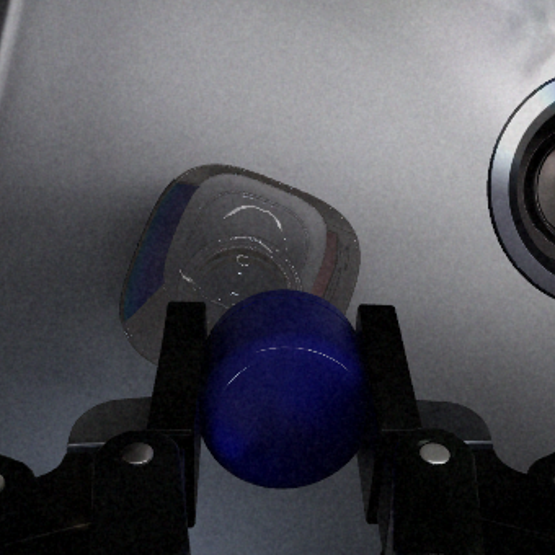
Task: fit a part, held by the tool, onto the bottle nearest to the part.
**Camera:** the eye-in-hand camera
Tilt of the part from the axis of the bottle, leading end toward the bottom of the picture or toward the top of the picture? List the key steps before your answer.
Leading end at (282,362)
20 mm back along its center line: (286,414)
If it were straight, that would be at (286,385)
The difference has a component of 29.7 px toward the bottom of the picture
At about 5.7 px/mm, that's 29.7 / 5.7 = 5.2 mm
Its back end leans asin(5.2 / 20) = 15° that way, so its leading end points toward the top of the picture
So: Up

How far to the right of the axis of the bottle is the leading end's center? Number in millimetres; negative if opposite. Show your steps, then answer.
Leading end at (282,362), bottle at (238,308)
Gap along the axis ≈ 30.6 mm
Pushed straight on, it lands at (278,335)
Its miss has a component of 39.2 px right
Scale that way ≈ 4.31 px/mm
Offset = 39.2 / 4.31 = 9.1 mm
So: +9.1

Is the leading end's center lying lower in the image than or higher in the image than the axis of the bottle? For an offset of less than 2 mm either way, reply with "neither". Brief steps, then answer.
Leading end at (282,362), bottle at (238,308)
Gap along the axis ≈ 30.6 mm
Pushed straight on, it lands at (278,335)
Its miss has a component of 27.7 px toward the bottom of the picture
Scale that way ≈ 4.26 px/mm
Offset = 27.7 / 4.26 = 6.5 mm
So: Lower

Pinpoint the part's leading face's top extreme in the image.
(283,288)

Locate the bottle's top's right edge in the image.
(293,307)

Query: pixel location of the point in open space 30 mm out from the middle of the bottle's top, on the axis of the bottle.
(236,329)
